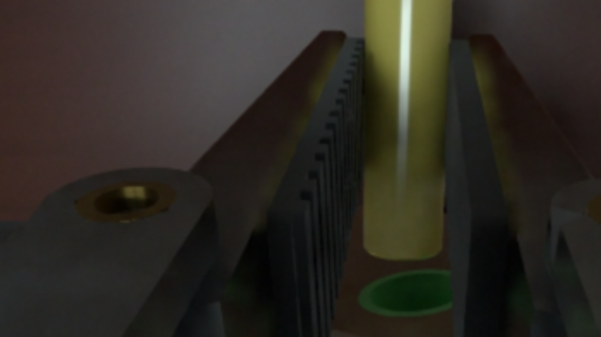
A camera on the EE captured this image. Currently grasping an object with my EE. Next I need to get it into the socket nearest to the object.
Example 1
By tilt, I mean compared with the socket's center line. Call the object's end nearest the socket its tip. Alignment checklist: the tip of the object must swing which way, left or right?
right
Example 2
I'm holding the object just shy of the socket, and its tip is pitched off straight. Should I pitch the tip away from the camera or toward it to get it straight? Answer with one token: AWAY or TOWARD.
AWAY
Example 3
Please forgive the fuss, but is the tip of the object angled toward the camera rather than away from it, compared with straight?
Yes
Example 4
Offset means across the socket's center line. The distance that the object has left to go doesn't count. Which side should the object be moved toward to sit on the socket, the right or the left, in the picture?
right
